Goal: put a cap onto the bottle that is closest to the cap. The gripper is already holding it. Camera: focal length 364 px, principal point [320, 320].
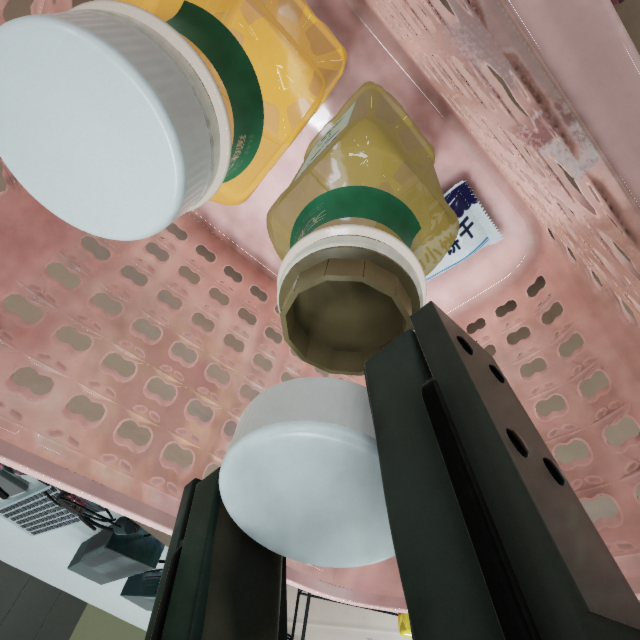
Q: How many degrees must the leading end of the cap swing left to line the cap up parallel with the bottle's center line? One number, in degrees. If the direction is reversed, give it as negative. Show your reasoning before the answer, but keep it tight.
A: Leading end at [327, 452]
10 mm back along its center line: [320, 494]
If it were straight, that would be at [320, 500]
The difference has a component of 1.3 px left
At about 5.37 px/mm, that's 1.3 / 5.37 = 0.2 mm
Its rear end leans asin(0.2 / 10) = 1° that way, so its leading end points right
So: +1
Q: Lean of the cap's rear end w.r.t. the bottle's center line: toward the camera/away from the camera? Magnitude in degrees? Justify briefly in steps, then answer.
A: If it were straight, the cap would be seen about 60° from end-on
It's seen about 48° from end-on
Its rear end leans 60 - 48 = 12° toward the camera, so its leading end points away from the camera
So: toward, 12°
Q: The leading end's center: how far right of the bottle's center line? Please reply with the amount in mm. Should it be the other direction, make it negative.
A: -0.2
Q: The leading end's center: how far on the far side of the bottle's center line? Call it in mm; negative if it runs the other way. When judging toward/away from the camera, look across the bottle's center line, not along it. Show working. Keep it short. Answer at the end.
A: Leading end at [327, 452], bottle at [344, 331]
Gap along the axis ≈ 27.9 mm
Pushed straight on, it lands at [340, 357]
Its miss has a component of 26.5 px away from the camera
Scale that way ≈ 2.79 px/mm
Offset = 26.5 / 2.79 = 9.5 mm
So: +9.5
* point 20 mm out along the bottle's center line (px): [336, 394]
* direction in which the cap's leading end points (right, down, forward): [0.15, -0.45, 0.88]
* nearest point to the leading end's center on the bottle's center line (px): [331, 426]
